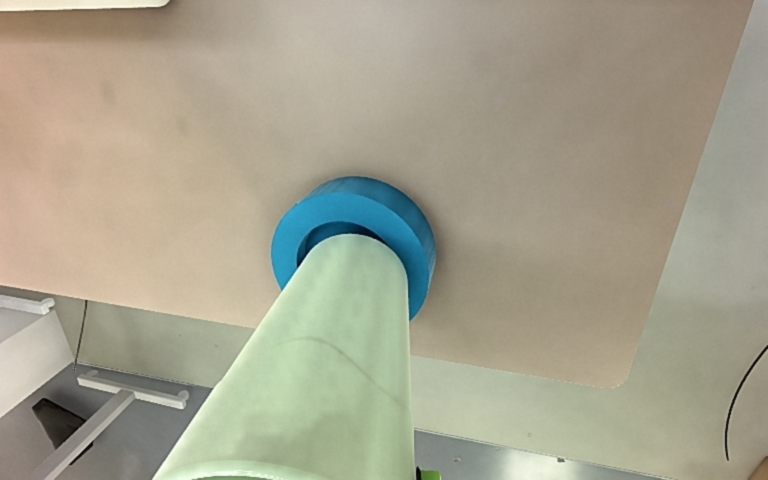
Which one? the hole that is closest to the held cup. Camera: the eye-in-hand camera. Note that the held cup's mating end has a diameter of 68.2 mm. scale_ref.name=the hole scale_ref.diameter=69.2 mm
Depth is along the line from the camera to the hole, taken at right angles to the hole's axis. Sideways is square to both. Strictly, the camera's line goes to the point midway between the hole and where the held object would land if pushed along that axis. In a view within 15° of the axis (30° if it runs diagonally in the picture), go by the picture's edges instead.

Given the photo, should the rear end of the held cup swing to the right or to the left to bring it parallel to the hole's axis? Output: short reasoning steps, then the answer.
Leading end at (354, 279)
50 mm back along its center line: (340, 330)
If it were straight, that would be at (326, 327)
The difference has a component of 13.3 px to the right
At about 1.9 px/mm, that's 13.3 / 1.9 = 7.0 mm
Its rear end leans asin(7.0 / 50) = 8° that way, so its leading end points to the left
=> left
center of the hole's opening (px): (346, 271)
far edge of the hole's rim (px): (325, 307)
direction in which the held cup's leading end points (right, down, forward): [0.09, -0.46, 0.89]
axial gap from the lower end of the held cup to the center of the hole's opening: 6.3 mm
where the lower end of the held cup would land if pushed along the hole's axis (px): (357, 274)
